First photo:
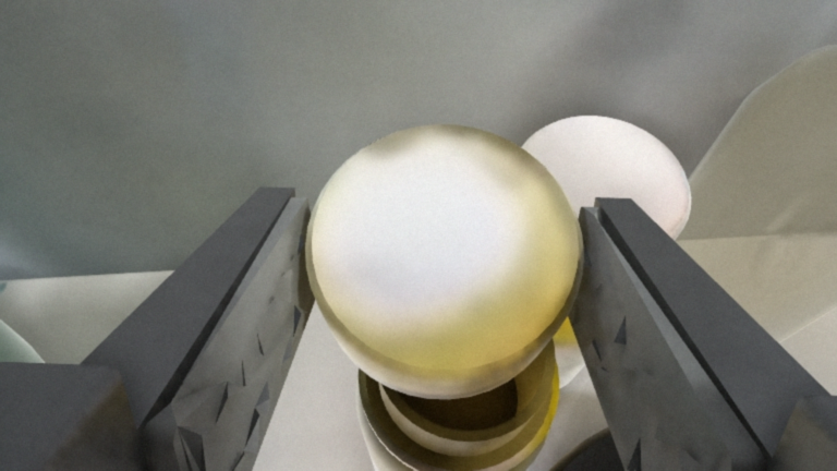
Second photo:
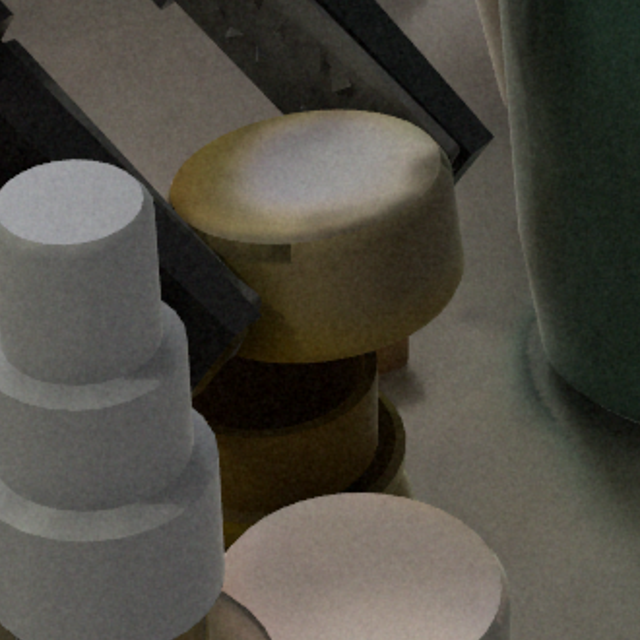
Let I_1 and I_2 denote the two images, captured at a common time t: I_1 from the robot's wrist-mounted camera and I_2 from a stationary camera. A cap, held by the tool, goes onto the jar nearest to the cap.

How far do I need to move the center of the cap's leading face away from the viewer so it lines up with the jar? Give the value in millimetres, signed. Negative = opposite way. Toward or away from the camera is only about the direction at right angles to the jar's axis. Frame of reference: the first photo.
-5.0
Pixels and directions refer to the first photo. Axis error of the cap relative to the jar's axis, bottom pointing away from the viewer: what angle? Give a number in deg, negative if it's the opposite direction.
8
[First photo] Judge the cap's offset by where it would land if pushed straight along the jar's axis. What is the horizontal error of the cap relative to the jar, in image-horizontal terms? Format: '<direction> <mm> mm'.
left 5.0 mm
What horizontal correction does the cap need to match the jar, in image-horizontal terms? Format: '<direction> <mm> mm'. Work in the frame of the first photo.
right 5.0 mm
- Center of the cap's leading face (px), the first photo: [440, 277]
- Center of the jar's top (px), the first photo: [464, 347]
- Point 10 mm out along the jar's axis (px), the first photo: [471, 319]
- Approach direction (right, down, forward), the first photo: [-0.01, 0.53, 0.85]
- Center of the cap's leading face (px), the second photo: [321, 288]
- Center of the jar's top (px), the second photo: [261, 364]
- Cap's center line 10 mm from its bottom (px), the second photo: [309, 209]
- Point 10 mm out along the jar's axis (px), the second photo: [258, 292]
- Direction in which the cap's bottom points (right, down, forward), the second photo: [0.16, 0.81, 0.56]
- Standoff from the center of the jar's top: 10.5 mm
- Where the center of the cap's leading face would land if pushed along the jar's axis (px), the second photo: [323, 363]
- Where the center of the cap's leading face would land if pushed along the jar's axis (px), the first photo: [436, 310]
